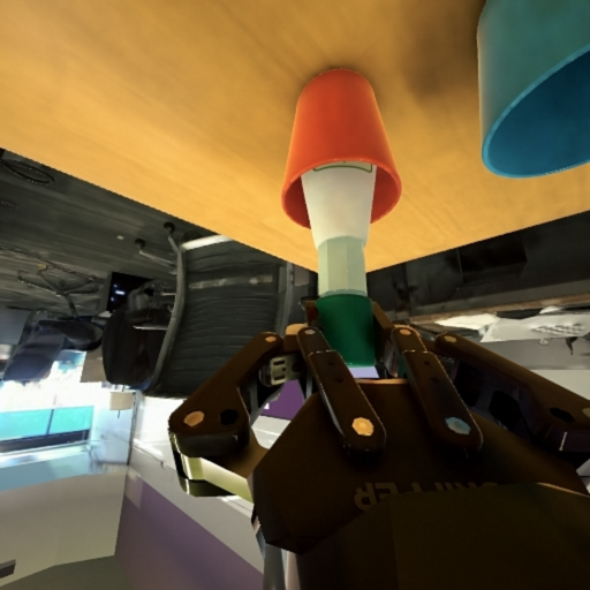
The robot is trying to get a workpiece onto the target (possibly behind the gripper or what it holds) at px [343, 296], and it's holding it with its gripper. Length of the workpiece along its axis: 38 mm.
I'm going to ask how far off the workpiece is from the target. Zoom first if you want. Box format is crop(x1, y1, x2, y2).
crop(290, 250, 410, 370)
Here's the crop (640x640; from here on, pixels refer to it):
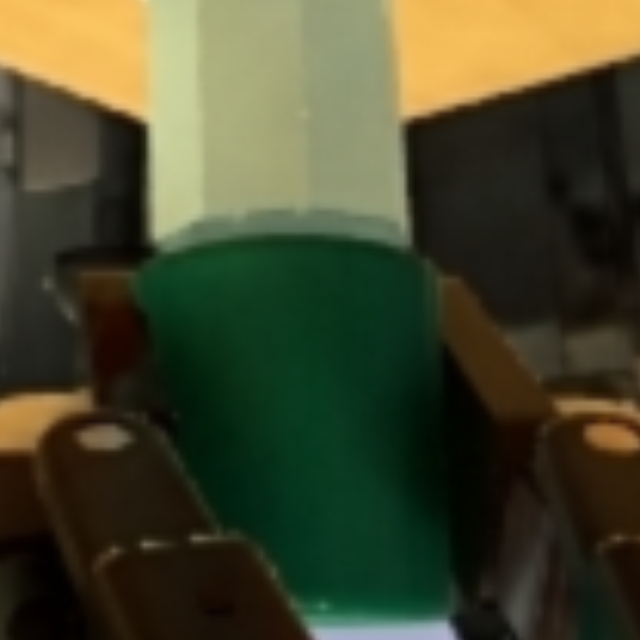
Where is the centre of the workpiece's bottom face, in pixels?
(282, 273)
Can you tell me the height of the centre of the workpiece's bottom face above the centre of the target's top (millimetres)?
2.8 mm
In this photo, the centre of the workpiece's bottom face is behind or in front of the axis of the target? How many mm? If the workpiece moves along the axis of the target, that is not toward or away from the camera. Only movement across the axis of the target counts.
Hard to tell from this view: somewhere between 6.0 mm in front and 5.0 mm behind. A closer look or another angle would help.
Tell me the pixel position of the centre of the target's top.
(281, 245)
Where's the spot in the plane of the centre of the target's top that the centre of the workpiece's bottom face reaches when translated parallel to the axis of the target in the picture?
(281, 250)
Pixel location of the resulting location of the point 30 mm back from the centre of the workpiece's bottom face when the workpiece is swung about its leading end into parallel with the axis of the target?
(295, 542)
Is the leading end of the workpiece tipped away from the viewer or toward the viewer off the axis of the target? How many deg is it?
Away, 1 degree
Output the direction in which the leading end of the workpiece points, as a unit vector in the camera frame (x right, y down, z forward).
[0.03, -0.96, 0.29]
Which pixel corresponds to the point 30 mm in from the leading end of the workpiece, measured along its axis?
(289, 542)
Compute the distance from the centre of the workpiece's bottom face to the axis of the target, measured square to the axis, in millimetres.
1.8 mm
